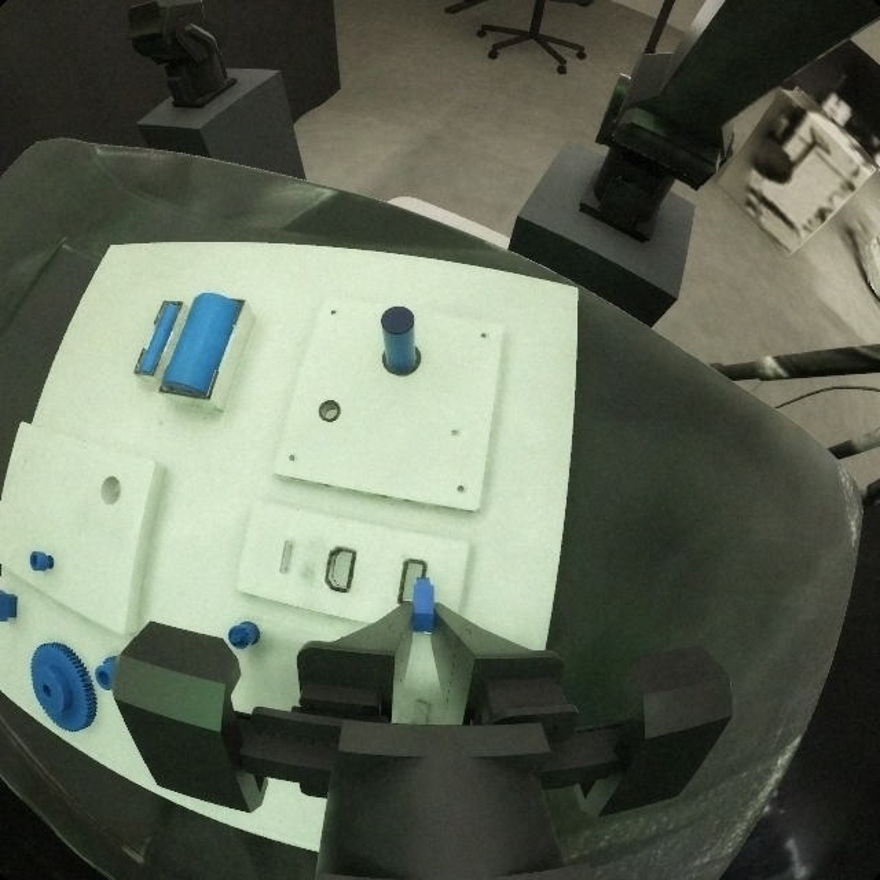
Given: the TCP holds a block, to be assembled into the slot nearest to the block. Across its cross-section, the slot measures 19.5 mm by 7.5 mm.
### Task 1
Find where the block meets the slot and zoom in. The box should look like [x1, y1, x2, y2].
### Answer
[350, 530, 490, 670]
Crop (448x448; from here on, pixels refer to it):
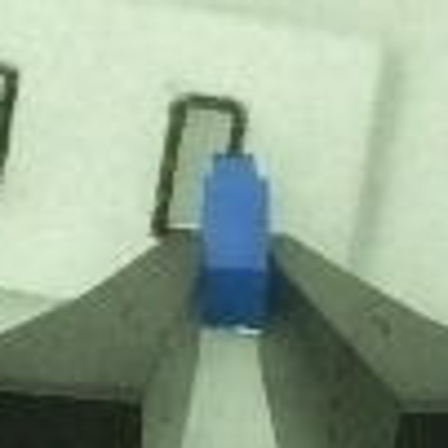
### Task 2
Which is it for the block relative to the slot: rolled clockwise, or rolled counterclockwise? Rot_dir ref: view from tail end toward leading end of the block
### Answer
counterclockwise
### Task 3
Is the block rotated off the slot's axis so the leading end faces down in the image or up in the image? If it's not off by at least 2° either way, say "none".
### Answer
up
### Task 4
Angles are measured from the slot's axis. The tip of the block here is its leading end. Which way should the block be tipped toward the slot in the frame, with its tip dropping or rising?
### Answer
dropping
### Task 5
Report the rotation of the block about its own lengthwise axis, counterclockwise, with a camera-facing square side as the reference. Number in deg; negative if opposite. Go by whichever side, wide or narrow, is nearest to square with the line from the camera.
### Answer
-7
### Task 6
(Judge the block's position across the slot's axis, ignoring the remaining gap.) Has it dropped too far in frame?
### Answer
Yes
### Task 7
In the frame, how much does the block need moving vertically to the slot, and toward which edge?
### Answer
5 mm, toward the top edge
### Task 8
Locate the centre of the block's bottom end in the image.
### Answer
(228, 207)
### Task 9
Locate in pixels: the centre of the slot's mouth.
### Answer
(199, 170)
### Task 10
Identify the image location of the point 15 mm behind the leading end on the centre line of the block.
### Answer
(231, 256)
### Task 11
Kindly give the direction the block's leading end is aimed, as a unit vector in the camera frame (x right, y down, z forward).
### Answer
[-0.07, -0.13, 0.99]
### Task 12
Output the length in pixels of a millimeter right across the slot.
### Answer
6.5
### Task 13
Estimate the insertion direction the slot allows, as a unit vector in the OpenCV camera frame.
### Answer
[-0.05, 0.27, 0.96]
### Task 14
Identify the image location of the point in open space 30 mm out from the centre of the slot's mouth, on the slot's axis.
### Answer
(196, 184)
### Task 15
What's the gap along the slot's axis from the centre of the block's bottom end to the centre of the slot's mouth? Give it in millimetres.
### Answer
Unclear from nearly end-on: roughly 0 to 20 mm. A side view would settle it.
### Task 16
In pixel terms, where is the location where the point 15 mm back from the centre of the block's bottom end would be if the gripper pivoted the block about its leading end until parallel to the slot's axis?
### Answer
(229, 216)
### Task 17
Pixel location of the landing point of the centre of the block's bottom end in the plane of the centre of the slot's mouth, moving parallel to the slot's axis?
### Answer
(228, 204)
